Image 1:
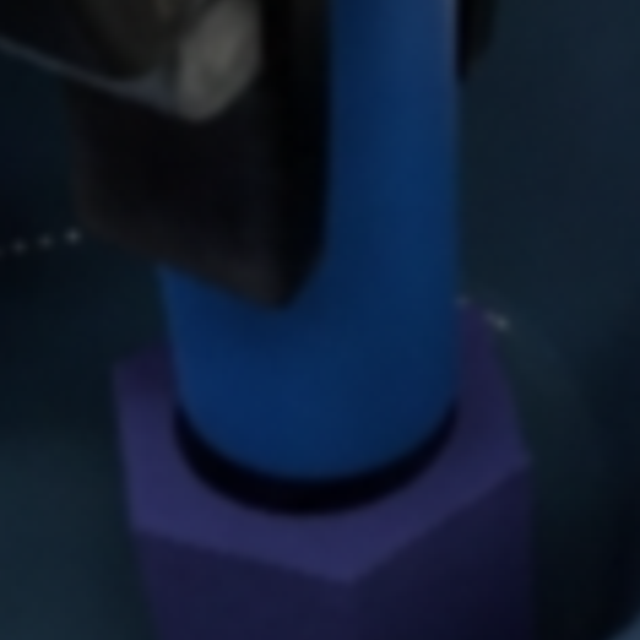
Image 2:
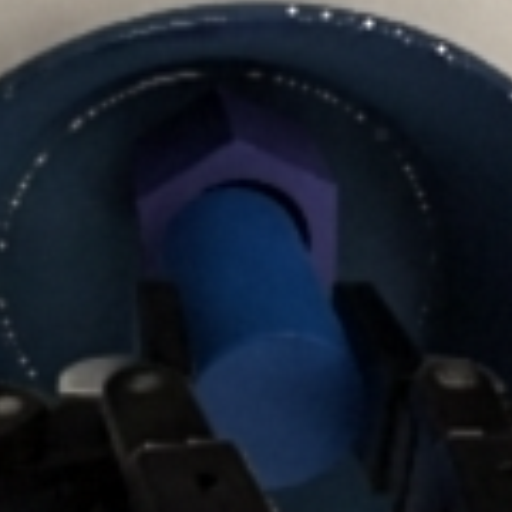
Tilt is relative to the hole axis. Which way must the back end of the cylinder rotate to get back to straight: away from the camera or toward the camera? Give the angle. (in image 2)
Away from the camera, 2.3°
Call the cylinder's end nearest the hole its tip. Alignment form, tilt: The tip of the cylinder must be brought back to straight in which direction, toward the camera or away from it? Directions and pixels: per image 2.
The tip must be brought back 2.3° toward the camera.
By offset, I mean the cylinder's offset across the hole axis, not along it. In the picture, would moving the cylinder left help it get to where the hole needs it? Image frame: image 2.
No
